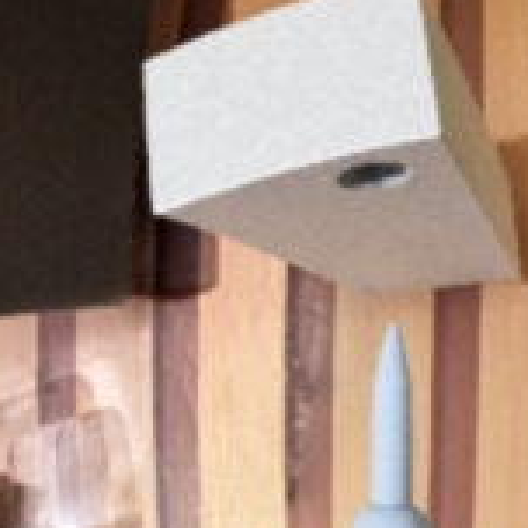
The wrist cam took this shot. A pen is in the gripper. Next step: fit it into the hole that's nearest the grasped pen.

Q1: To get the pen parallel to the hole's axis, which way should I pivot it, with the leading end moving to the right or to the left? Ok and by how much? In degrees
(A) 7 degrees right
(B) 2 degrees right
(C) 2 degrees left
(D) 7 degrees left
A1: D
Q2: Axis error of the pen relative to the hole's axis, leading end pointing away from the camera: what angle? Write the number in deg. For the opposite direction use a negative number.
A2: 4
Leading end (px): (393, 323)
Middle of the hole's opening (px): (374, 176)
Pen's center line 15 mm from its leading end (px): (392, 422)
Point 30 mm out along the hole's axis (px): (397, 362)
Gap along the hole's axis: 24 mm
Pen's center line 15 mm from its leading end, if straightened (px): (405, 422)
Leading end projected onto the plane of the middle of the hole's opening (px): (375, 175)
